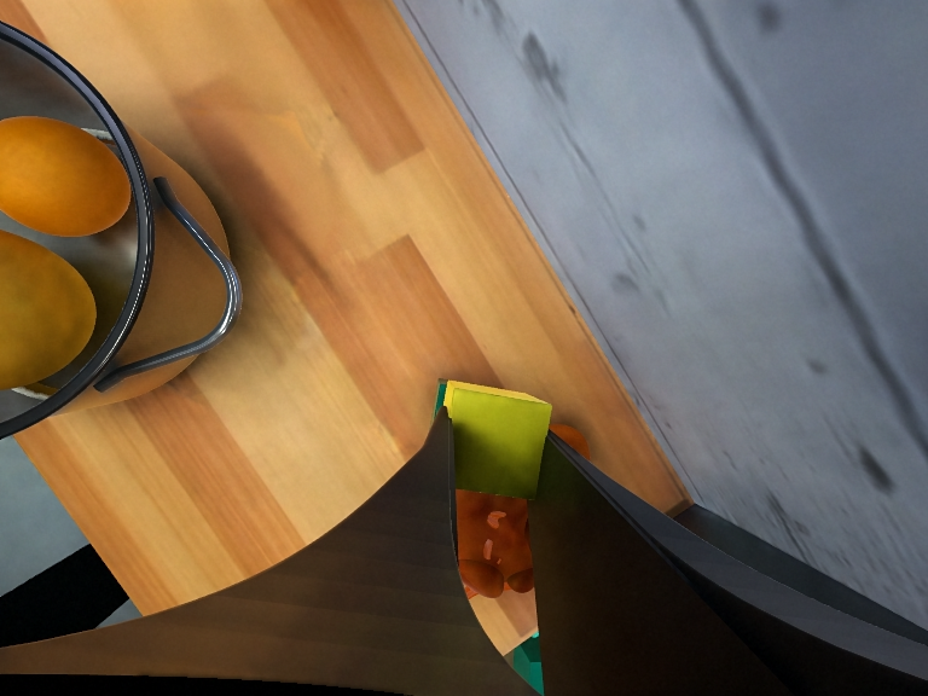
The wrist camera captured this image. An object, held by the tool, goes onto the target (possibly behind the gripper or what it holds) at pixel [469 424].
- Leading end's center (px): (480, 425)
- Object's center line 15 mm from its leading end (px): (487, 434)
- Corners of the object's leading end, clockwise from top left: (447, 379), (526, 393), (513, 469), (433, 457)
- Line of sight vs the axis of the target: 13 deg
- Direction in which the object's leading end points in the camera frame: [-0.10, 0.00, 0.99]
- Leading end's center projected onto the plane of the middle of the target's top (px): (474, 415)
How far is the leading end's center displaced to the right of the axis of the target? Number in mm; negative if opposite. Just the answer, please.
2
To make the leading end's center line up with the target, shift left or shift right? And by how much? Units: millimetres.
2 mm left
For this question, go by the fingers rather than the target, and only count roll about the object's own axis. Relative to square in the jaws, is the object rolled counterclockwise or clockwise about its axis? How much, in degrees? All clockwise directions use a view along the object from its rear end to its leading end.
1 deg counterclockwise
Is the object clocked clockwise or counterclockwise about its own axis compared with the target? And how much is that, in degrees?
1 deg clockwise
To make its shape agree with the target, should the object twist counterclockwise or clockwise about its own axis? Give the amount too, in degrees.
1 deg counterclockwise
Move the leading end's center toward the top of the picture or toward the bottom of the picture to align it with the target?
Down
